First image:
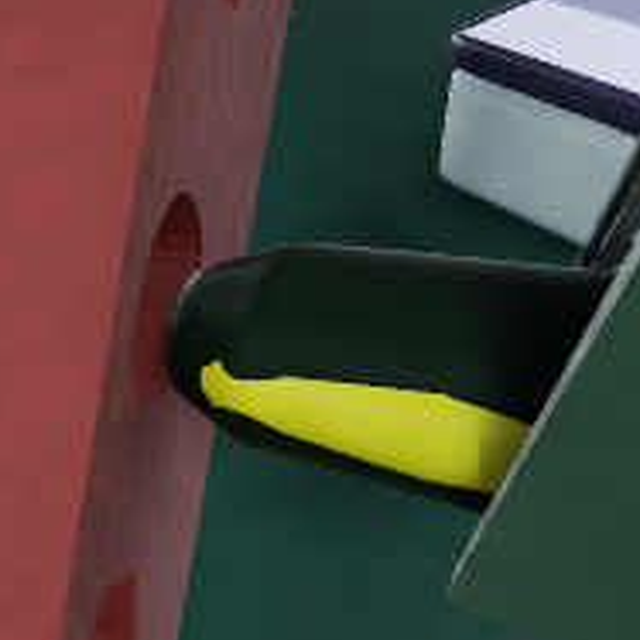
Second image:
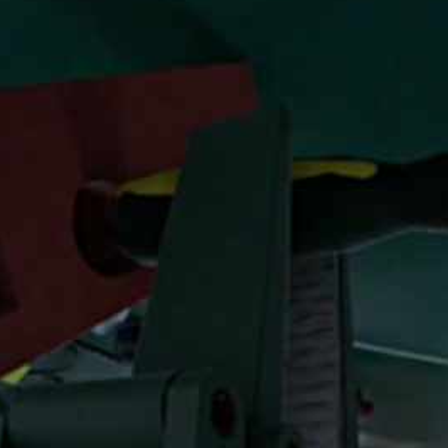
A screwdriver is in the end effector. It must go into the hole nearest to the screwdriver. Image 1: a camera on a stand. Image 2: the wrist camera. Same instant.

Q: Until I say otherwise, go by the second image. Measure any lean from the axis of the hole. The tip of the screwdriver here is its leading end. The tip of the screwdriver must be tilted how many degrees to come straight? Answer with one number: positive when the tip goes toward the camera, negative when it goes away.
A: -4°
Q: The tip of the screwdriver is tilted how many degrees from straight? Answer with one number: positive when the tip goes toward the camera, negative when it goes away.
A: +4°
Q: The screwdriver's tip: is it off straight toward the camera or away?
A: Toward, by 4°.
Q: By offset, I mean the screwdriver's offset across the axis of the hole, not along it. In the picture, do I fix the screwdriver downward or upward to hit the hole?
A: Fix it downward in the picture.
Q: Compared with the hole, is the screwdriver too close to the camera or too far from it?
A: Too far
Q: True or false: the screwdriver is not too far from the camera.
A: False
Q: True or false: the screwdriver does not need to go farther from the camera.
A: True
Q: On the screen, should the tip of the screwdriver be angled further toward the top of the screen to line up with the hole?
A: No
